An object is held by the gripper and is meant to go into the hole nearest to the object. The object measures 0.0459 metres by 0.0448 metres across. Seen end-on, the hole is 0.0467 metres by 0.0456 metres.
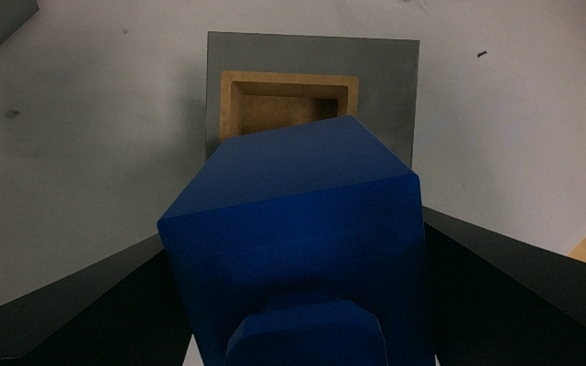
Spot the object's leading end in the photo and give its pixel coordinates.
[299, 186]
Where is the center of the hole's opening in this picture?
[287, 140]
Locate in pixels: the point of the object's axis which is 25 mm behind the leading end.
[301, 213]
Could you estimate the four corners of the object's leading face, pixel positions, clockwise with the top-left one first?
[223, 138], [353, 113], [369, 230], [252, 250]
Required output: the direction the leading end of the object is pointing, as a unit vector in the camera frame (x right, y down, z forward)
[0.00, -0.32, 0.95]
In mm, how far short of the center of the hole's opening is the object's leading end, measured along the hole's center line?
Hard to tell from nearly end-on: about 4 to 20 mm. A side view would help.
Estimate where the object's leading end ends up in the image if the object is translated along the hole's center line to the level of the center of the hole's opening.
[299, 183]
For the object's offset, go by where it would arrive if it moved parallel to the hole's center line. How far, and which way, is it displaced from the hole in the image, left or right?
5 mm right
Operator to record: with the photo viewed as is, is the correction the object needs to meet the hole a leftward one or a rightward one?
Leftward
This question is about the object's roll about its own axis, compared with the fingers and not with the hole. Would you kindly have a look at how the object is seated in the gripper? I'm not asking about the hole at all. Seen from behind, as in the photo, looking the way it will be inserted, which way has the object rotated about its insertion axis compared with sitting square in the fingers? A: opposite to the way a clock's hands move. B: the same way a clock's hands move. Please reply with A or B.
A
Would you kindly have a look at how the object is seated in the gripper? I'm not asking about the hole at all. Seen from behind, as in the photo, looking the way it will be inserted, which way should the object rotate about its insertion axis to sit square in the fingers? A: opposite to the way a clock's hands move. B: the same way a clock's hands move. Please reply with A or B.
B
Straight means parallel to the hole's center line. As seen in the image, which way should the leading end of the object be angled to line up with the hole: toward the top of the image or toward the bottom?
bottom
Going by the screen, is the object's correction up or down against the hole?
The correction is up on the screen.
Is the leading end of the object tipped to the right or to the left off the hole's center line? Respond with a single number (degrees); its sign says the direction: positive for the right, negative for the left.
0
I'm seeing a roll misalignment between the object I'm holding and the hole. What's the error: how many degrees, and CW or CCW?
13° CCW
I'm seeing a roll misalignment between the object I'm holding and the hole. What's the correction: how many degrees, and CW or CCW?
13° CW
